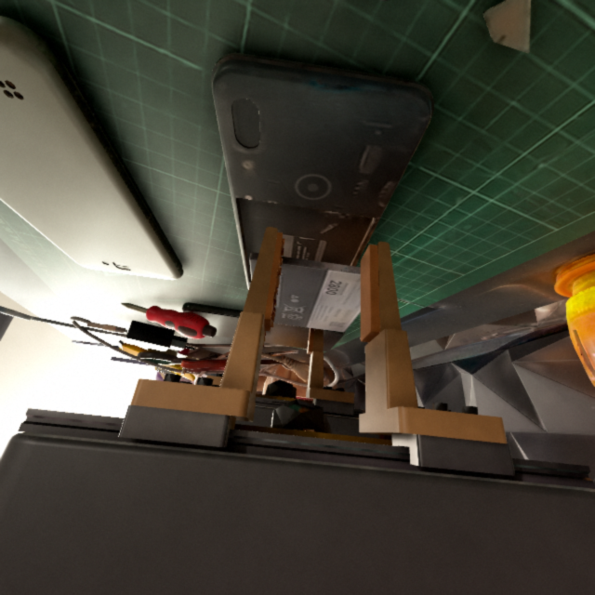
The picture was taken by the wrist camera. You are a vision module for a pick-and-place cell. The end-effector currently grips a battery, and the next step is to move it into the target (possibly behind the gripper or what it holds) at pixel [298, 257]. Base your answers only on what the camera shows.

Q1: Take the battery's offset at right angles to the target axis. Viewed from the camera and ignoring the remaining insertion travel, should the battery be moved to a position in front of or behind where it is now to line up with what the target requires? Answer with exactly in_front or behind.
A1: in_front
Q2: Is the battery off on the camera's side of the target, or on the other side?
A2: the other side
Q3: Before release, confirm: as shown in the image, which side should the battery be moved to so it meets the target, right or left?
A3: Left
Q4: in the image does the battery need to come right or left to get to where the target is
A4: left
